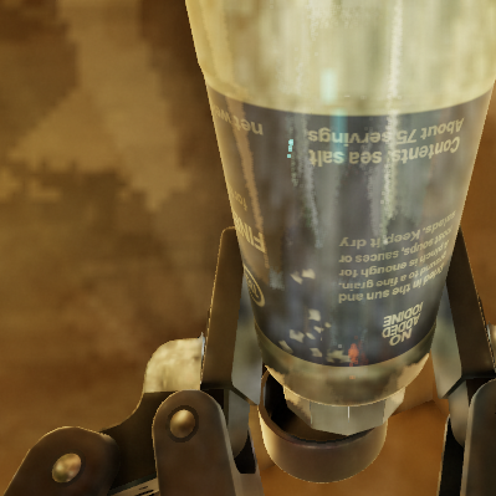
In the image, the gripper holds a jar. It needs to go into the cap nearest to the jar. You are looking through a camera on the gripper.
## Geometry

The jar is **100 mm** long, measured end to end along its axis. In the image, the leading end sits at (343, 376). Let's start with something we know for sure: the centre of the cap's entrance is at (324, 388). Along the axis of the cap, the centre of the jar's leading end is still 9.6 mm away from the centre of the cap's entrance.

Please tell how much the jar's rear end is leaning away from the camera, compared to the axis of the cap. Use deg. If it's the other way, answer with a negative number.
-7.9
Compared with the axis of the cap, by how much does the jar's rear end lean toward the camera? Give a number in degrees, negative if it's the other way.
7.9
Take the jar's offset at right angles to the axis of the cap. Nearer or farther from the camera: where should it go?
farther
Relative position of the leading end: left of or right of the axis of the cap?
right
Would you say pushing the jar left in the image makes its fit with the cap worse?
No
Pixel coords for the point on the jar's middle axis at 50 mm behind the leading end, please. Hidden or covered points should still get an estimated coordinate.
(345, 241)
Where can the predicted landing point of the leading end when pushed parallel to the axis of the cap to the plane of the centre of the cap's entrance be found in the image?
(343, 397)
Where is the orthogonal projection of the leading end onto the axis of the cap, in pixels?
(323, 367)
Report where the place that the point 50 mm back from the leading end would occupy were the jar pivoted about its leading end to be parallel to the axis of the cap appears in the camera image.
(344, 225)
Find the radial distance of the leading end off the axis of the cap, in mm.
7.5 mm
